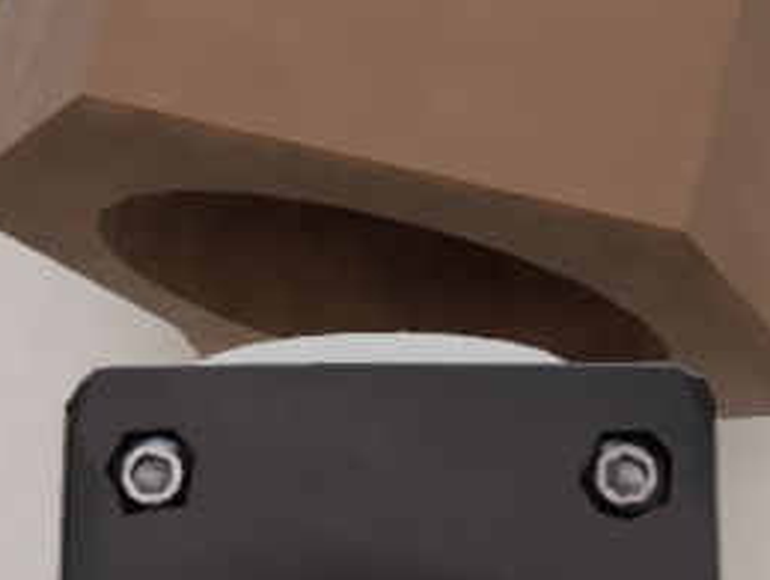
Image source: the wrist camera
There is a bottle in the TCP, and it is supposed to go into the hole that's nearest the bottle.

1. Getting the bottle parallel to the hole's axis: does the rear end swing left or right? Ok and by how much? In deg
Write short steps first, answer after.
Leading end at x=377, y=379
10 mm back along its center line: x=377, y=462
If it were straight, that would be at x=356, y=460
The difference has a component of 20.9 px right
At about 8.38 px/mm, that's 20.9 / 8.38 = 2.5 mm
Its rear end leans asin(2.5 / 10) = 14° that way, so its leading end points left
So: left, 14 degrees

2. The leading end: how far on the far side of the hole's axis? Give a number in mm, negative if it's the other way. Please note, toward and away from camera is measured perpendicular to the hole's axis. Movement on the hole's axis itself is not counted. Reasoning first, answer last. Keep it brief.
Leading end at x=377, y=379, hole at x=380, y=306
Gap along the axis ≈ 6.1 mm
Pushed straight in, it lands at x=389, y=330
Its miss has a component of 21.6 px away from the camera
Scale that way ≈ 2.05 px/mm
Offset = 21.6 / 2.05 = 10.5 mm
So: 10.5

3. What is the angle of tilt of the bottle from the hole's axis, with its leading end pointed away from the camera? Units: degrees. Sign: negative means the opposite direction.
1
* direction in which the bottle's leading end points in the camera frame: [0.00, -1.00, 0.08]
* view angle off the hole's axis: 76 degrees
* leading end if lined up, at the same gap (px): x=367, y=357
